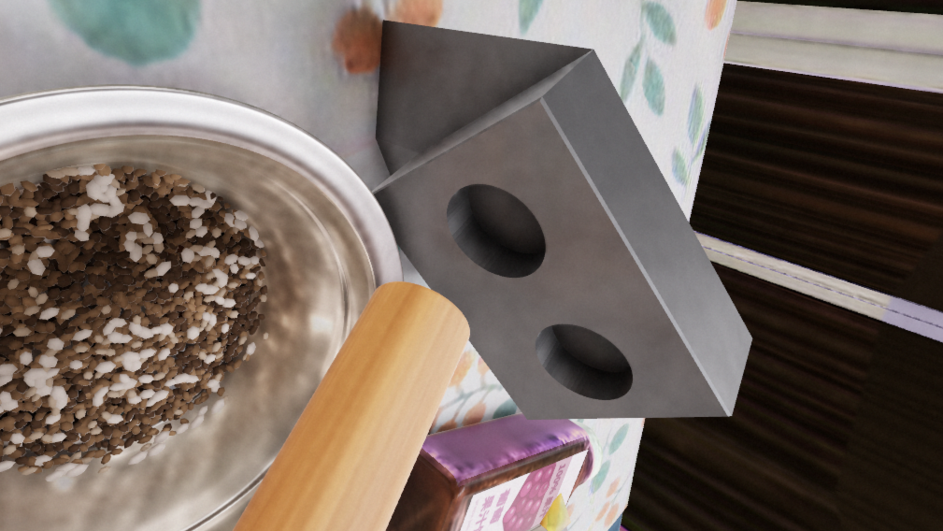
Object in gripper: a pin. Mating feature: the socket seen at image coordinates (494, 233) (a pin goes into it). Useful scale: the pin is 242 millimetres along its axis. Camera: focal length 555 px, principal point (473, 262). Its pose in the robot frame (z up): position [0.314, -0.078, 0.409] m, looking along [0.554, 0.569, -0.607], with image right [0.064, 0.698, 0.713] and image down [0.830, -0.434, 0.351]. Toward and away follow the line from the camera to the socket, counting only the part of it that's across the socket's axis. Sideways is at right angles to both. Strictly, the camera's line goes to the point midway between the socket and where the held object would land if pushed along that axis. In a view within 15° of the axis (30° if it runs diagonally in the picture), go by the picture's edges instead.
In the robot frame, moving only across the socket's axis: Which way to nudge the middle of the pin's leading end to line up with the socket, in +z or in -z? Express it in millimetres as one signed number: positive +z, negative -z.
11.5

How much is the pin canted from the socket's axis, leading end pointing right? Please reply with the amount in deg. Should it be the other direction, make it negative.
-12.2

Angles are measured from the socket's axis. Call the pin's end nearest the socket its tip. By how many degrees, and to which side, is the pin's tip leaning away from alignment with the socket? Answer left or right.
12.2 degrees, left

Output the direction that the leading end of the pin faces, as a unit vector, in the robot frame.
[-0.24, 0.90, -0.38]

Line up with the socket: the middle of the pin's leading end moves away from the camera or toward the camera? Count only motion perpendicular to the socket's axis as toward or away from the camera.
toward

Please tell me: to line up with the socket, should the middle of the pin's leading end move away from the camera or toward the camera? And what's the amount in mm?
toward, 18.7 mm

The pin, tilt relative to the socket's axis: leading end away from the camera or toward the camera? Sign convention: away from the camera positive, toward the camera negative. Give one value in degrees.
-1.4

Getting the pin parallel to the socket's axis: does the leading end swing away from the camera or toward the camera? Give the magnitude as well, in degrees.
away, 1.4°

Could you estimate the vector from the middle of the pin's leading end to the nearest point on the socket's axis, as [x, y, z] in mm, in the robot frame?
[-14.8, 1.4, 11.5]
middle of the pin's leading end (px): (422, 313)
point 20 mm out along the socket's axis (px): (452, 281)

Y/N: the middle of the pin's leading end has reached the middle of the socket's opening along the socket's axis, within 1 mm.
no
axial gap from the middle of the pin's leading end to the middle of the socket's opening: 20.1 mm
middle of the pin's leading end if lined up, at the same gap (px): (452, 281)
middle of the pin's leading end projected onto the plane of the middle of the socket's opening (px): (462, 267)
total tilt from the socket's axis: 12.3°
